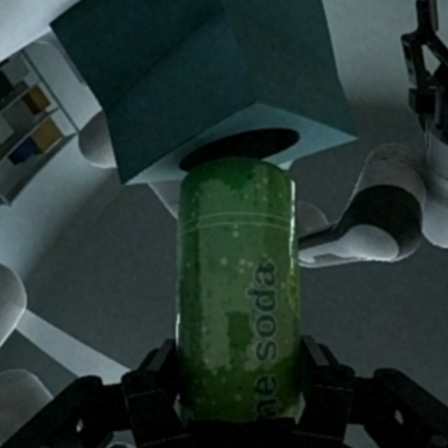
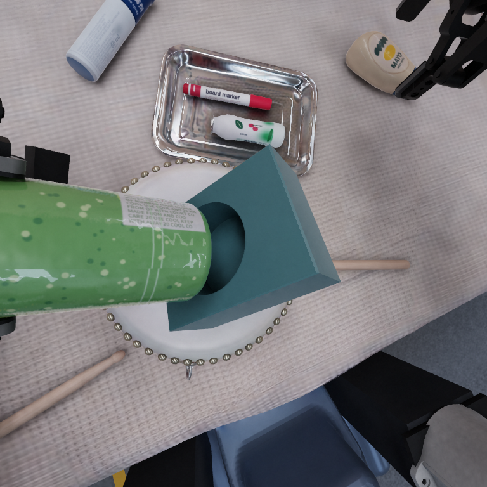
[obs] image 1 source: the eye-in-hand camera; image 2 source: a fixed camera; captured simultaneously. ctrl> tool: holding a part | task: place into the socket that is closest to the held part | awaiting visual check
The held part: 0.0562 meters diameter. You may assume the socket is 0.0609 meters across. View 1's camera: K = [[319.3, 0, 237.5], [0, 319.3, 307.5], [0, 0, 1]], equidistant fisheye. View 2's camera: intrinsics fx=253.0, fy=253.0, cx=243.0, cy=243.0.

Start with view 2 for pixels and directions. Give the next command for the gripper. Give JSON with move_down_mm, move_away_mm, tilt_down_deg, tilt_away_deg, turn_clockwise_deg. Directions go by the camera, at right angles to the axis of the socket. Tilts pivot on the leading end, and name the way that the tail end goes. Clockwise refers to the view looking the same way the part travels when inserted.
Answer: {"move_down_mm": -5.2, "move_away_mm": 3.4, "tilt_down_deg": -13, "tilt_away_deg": -17, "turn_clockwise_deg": 0}
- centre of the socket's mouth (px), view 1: (240, 152)
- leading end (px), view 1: (236, 179)
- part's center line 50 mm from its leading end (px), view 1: (237, 278)
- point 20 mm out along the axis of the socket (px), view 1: (250, 190)
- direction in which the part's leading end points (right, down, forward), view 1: [-0.01, -1.00, 0.05]
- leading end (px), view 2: (193, 252)
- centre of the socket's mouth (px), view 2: (205, 247)
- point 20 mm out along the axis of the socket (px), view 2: (182, 239)
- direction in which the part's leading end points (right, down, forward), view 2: [0.80, 0.05, 0.59]
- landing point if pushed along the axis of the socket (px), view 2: (207, 256)
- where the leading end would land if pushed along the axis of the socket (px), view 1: (230, 156)
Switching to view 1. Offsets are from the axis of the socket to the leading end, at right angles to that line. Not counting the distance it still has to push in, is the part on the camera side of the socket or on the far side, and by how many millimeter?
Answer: On the far side, 3.5 mm.
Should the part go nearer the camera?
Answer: Yes
